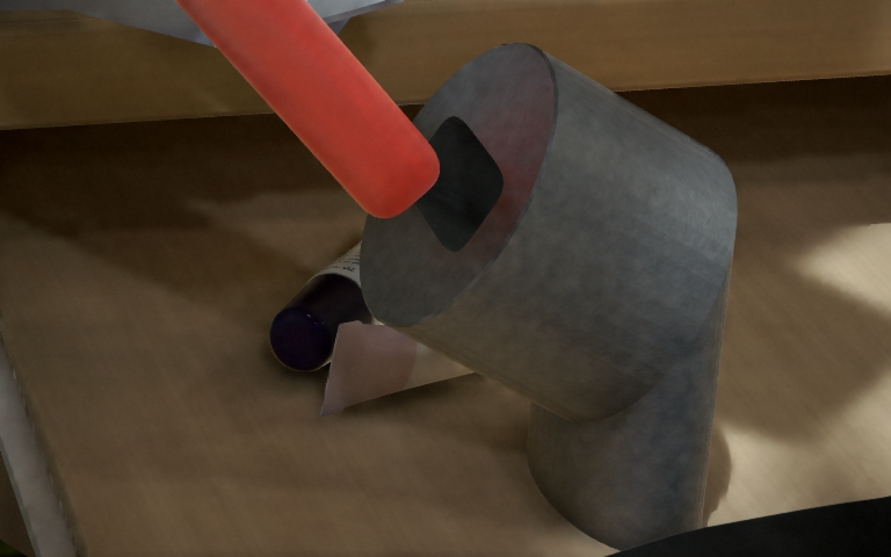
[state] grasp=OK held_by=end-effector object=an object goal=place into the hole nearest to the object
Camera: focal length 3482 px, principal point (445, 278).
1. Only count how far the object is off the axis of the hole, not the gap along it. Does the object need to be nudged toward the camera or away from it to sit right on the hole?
Toward it
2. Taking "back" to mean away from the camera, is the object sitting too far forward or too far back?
too far back
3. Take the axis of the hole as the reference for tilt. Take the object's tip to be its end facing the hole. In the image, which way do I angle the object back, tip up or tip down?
Tip up
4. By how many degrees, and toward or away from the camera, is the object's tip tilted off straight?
4 degrees, away from the camera.
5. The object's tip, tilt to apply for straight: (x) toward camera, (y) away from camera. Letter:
x
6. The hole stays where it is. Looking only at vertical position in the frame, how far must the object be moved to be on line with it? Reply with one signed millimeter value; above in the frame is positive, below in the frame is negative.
+5 mm
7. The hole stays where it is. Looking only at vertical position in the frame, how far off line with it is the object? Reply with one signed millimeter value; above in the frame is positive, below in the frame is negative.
-5 mm
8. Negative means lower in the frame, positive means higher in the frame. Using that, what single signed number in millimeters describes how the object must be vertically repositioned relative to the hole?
+5 mm
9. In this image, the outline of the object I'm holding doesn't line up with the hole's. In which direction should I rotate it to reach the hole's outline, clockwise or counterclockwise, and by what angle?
Clockwise, 2°.
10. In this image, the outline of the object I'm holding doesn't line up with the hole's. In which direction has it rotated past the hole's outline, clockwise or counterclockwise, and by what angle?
Counterclockwise, 2°.
